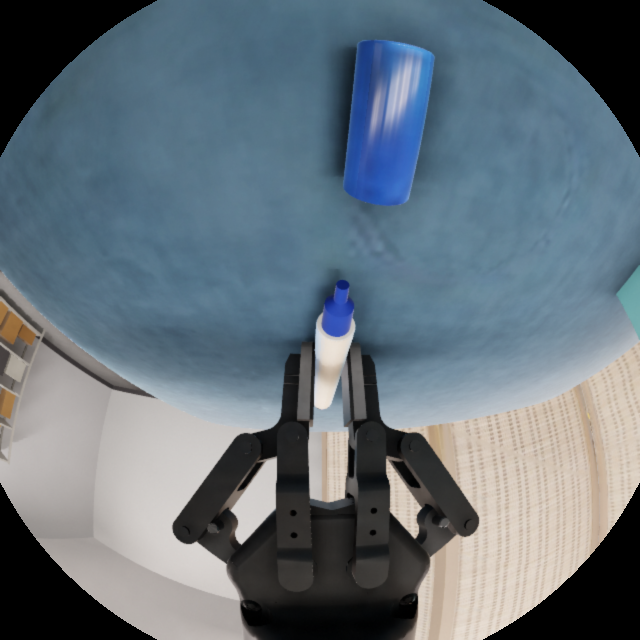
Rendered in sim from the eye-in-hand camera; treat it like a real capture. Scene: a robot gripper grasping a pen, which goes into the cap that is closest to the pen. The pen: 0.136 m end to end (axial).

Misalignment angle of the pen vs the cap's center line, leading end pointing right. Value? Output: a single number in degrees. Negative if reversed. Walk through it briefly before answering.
Leading end at (342, 284)
50 mm back along its center line: (330, 356)
If it were straight, that would be at (332, 356)
The difference has a component of 2.3 px left
At about 2.13 px/mm, that's 2.3 / 2.13 = 1.1 mm
Its tail end leans asin(1.1 / 50) = 1° that way, so its leading end points right
Final answer: 1
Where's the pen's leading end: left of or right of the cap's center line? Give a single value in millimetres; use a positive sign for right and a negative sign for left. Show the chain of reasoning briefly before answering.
Leading end at (342, 284), cap at (376, 189)
Gap along the axis ≈ 31.9 mm
Pushed straight in, it lands at (355, 186)
Its miss has a component of 21.1 px left
Scale that way ≈ 4.74 px/mm
Offset = 21.1 / 4.74 = 4.5 mm
Final answer: -4.5
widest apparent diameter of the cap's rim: 62 px
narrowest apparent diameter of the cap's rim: 25 px
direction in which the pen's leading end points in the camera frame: [0.04, -0.55, -0.83]
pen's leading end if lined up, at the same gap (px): (357, 287)
